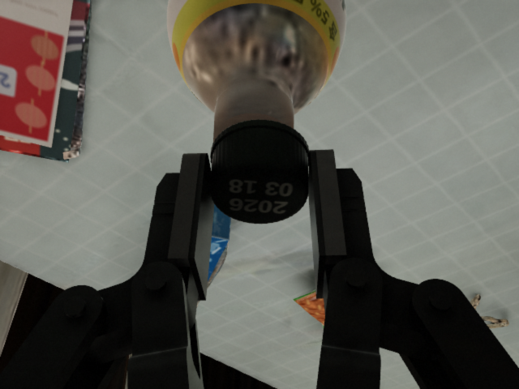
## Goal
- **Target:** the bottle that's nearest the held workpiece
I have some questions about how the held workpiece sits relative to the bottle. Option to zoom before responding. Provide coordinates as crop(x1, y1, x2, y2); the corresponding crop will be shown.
crop(200, 60, 360, 220)
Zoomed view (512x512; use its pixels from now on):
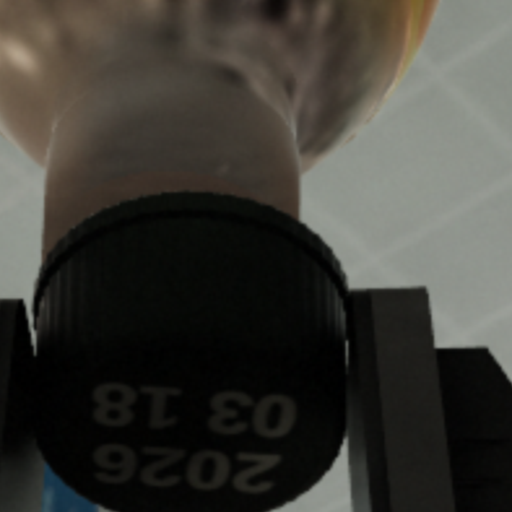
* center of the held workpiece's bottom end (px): (191, 304)
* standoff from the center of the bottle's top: 0.2 cm
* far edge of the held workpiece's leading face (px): (189, 405)
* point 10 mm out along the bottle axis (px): (169, 344)
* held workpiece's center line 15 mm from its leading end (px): (190, 425)
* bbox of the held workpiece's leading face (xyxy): [34, 188, 350, 405]

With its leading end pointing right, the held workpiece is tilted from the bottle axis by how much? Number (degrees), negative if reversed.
0

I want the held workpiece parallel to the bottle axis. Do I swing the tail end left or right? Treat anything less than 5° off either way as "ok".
ok
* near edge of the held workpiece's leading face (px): (194, 188)
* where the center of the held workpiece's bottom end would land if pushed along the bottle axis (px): (192, 286)

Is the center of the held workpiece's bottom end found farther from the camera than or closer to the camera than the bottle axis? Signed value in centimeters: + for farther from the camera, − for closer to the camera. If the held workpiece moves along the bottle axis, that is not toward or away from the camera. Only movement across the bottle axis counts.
0.3

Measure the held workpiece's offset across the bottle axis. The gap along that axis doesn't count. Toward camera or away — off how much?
3 mm away from the camera.
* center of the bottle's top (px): (170, 266)
